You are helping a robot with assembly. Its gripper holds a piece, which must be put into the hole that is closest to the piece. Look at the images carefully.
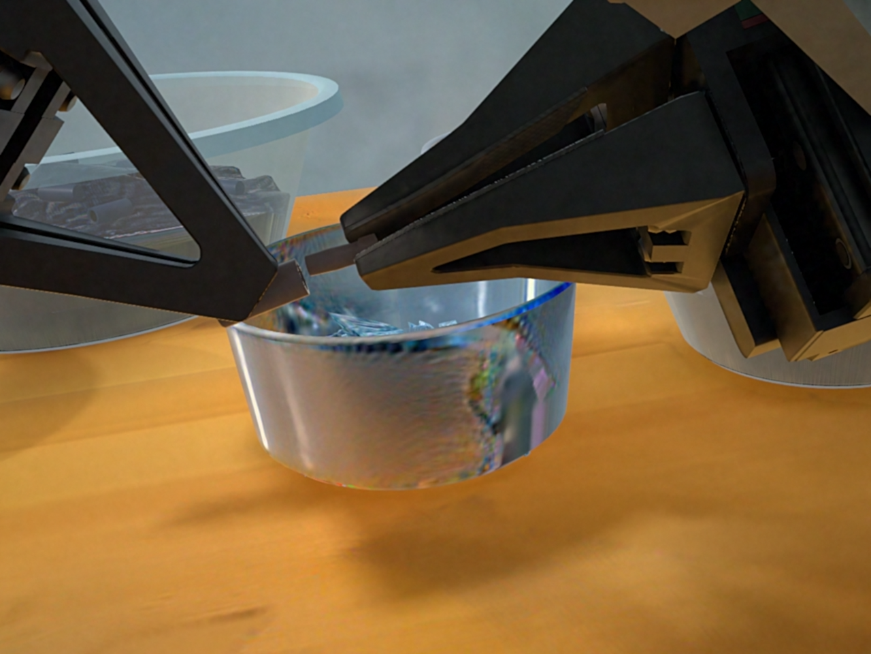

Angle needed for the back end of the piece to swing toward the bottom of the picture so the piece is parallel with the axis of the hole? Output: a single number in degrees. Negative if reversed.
-5

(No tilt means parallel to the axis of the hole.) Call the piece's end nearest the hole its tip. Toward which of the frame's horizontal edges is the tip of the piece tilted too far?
Toward the top edge

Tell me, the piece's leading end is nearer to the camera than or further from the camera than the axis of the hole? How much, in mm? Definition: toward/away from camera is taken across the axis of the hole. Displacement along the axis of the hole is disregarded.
Can't tell exactly from this view: probably between 2.0 mm nearer and 8.0 mm further. A closer look or another angle would help.
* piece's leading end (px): [307, 266]
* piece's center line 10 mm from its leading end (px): [351, 253]
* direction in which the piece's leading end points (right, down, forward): [-0.96, 0.27, 0.04]
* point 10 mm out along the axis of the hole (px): [344, 260]
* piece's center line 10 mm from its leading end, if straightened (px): [350, 249]
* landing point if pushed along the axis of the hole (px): [299, 269]
